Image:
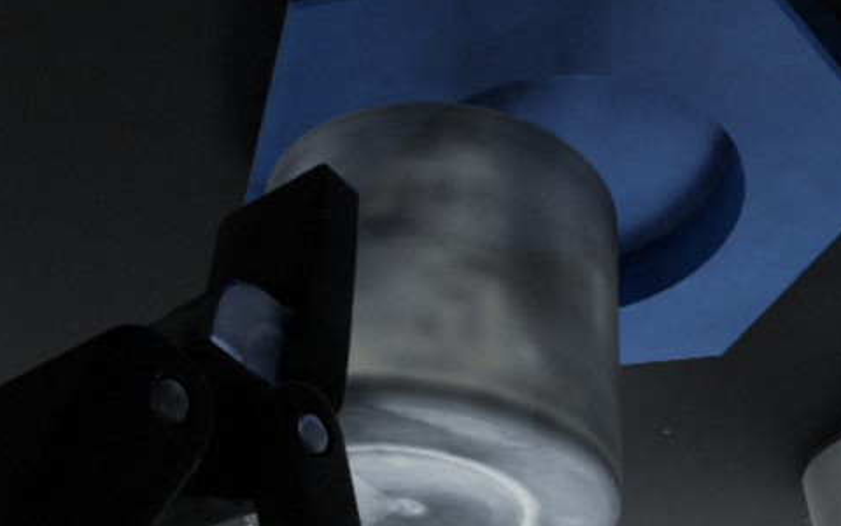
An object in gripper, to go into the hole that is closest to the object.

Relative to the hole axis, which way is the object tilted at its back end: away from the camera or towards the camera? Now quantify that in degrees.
Away, 1 deg
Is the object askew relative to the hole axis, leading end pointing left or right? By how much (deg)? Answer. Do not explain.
Right, 4 deg
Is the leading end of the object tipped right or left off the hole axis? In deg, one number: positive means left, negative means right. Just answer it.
-4
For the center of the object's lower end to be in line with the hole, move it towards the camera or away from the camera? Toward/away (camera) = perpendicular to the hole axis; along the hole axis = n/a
Away
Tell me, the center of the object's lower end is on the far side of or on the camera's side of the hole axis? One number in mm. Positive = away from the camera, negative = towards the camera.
-3
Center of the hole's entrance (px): [543, 211]
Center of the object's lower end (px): [423, 230]
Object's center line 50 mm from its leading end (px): [388, 503]
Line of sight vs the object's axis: 50 deg
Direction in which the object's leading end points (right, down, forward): [0.14, -0.79, 0.60]
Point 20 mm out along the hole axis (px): [548, 303]
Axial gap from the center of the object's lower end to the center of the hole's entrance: 6 mm
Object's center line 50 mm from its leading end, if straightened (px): [411, 501]
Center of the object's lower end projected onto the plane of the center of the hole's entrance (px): [424, 203]
